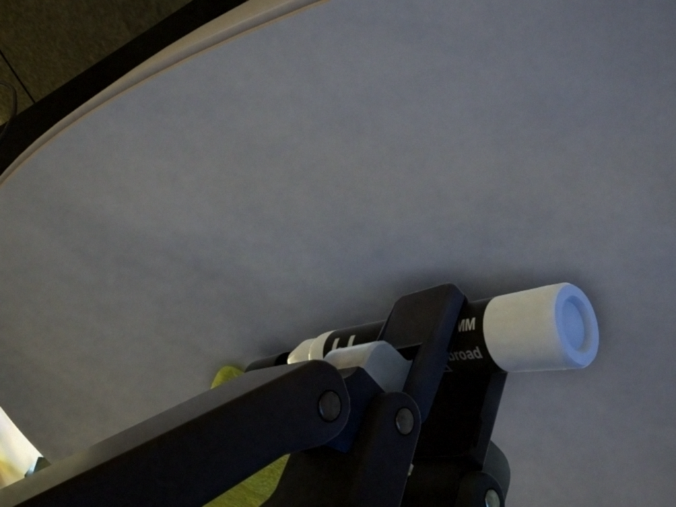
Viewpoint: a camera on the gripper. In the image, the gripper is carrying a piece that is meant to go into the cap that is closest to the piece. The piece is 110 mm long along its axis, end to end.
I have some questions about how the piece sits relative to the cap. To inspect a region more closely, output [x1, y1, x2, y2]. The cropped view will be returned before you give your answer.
[230, 320, 340, 430]
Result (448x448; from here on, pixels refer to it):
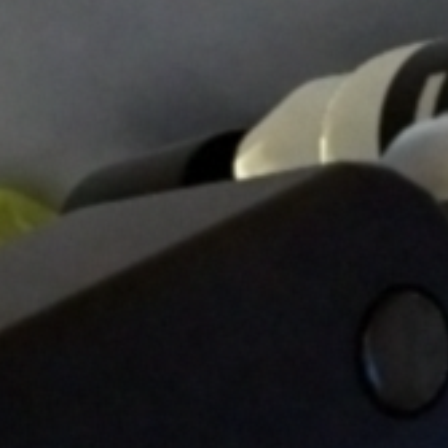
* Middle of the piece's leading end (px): (272, 168)
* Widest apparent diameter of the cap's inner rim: 157 px
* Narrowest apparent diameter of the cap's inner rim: 130 px
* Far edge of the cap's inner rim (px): (306, 184)
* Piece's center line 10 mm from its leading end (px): (334, 160)
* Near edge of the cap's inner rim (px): (183, 232)
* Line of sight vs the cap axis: 33°
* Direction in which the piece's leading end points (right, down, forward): [-0.61, 0.23, 0.76]
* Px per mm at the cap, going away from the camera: 8.9
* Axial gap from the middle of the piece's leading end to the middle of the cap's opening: 8.6 mm
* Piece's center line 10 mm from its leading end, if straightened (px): (331, 145)
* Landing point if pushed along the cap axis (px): (224, 187)

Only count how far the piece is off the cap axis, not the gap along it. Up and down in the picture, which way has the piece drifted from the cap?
Up

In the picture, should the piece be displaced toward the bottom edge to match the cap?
Yes

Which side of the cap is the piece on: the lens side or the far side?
the lens side

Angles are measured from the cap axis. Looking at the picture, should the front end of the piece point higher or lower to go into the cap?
lower

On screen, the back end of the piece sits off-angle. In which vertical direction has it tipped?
Down
